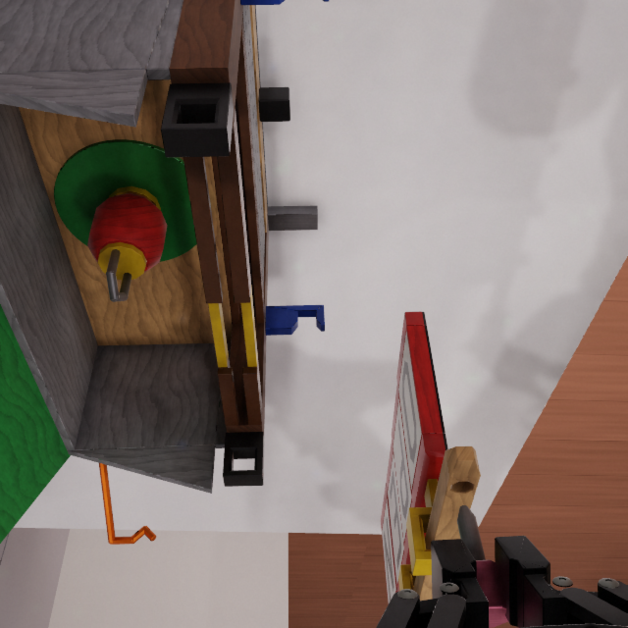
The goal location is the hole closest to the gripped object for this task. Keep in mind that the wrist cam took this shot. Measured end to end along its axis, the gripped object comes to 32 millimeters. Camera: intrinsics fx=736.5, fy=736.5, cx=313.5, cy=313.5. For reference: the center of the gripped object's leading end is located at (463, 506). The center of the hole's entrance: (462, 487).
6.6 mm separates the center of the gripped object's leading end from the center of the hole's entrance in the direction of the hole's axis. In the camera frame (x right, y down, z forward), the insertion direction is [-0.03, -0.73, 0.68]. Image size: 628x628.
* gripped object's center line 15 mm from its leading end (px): (474, 556)
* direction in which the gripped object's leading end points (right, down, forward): [-0.06, -0.71, 0.70]
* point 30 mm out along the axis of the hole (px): (480, 588)
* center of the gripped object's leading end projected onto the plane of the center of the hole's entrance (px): (459, 485)
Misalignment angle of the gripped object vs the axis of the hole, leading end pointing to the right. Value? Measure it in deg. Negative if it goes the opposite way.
-2
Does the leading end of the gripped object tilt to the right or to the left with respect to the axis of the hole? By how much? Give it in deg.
left, 2°
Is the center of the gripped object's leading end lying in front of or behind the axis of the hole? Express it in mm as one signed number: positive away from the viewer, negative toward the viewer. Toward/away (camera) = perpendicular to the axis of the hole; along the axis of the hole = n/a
-1.1
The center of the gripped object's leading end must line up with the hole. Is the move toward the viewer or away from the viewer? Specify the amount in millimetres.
away, 1.1 mm
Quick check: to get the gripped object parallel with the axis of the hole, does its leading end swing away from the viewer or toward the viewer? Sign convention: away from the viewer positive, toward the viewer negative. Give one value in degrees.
-1
